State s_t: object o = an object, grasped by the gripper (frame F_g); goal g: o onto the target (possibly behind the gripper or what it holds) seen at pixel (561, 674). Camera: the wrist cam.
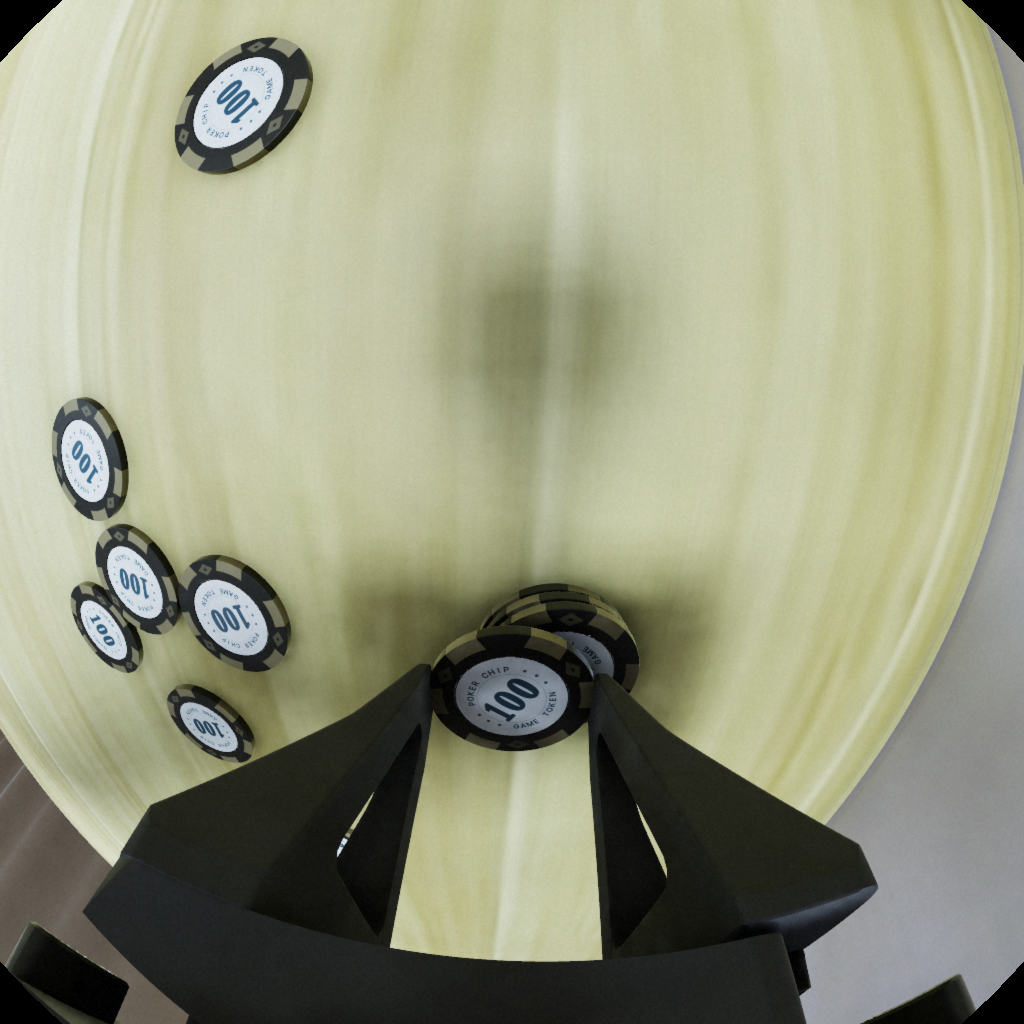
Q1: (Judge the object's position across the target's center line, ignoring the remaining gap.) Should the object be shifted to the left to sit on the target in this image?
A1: No
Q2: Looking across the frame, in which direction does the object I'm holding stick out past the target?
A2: To the left.
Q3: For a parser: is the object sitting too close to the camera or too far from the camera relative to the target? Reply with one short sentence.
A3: It is too far from the camera.
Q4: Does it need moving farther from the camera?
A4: No.
